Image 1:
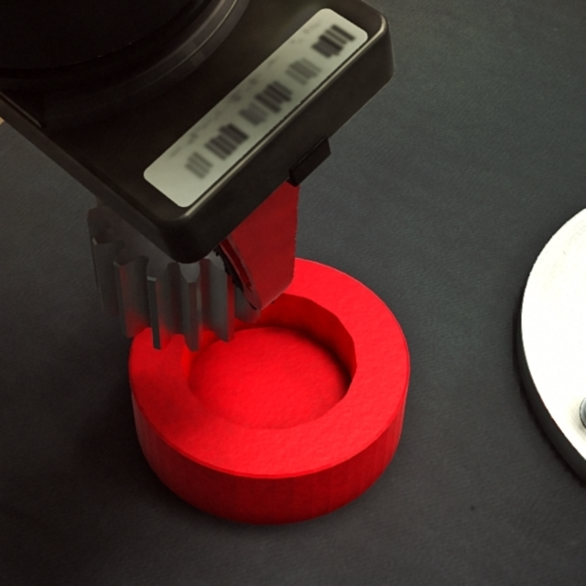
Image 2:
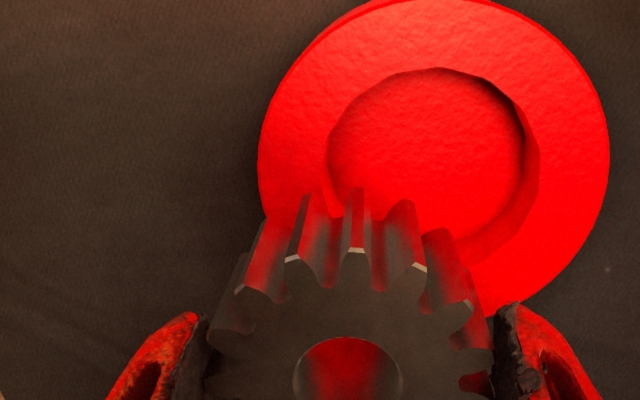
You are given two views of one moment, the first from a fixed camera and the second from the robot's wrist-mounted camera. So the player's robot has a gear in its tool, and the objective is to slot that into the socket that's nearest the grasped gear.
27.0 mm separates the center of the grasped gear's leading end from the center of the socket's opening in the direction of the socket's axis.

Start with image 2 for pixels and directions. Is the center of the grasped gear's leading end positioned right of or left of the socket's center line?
Left
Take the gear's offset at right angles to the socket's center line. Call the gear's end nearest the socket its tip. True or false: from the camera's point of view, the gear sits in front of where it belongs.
False
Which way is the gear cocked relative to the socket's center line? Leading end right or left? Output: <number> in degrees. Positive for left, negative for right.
1
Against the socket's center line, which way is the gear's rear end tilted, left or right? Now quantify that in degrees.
Right, 1°
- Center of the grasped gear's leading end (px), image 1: (185, 283)
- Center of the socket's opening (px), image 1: (269, 357)
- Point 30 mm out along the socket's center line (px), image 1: (269, 280)
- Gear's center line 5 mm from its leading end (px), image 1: (184, 270)
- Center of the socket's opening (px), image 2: (428, 176)
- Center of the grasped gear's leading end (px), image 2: (351, 297)
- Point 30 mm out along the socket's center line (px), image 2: (441, 233)
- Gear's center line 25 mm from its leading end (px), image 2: (347, 382)
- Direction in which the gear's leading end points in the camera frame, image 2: [0.07, -0.35, 0.94]
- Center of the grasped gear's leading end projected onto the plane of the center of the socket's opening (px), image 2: (356, 237)
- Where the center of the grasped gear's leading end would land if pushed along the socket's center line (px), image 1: (190, 352)
